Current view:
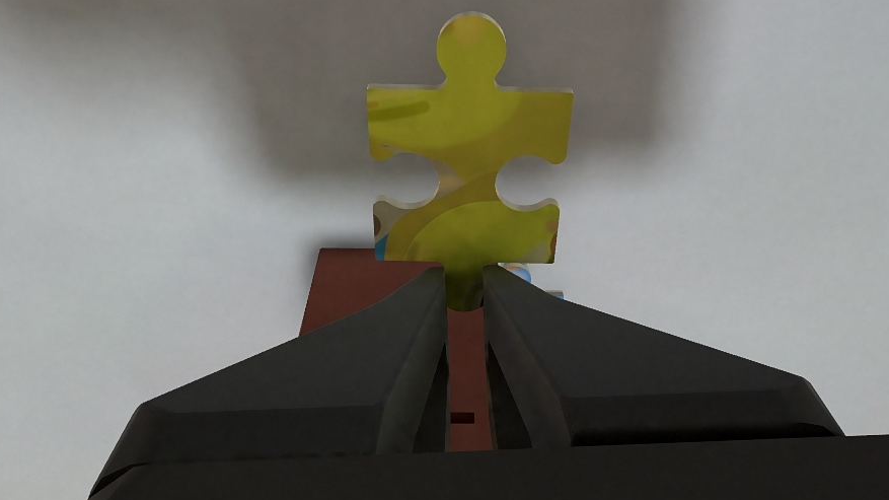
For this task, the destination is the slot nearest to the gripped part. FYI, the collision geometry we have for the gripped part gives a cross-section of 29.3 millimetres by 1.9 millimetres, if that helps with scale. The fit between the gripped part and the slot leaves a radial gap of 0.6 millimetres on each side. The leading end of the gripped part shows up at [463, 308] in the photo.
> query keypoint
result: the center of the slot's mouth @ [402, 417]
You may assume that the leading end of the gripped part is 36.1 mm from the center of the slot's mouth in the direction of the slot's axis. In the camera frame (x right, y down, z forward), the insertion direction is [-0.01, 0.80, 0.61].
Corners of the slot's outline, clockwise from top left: [330, 411], [474, 412], [474, 423], [328, 423]
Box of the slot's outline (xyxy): [328, 411, 474, 423]
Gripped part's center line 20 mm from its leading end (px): [466, 207]
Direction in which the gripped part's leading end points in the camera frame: [-0.02, 0.81, 0.59]
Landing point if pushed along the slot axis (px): [459, 447]
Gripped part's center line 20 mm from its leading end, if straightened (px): [465, 209]

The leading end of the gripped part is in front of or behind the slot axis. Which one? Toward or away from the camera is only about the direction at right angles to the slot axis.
In front

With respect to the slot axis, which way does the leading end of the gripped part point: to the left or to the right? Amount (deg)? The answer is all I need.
0°

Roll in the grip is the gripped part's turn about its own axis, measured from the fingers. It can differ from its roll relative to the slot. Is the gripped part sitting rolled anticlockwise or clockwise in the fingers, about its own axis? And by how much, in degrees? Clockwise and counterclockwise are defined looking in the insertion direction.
1° clockwise

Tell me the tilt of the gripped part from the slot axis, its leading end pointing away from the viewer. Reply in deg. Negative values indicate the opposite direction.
-1
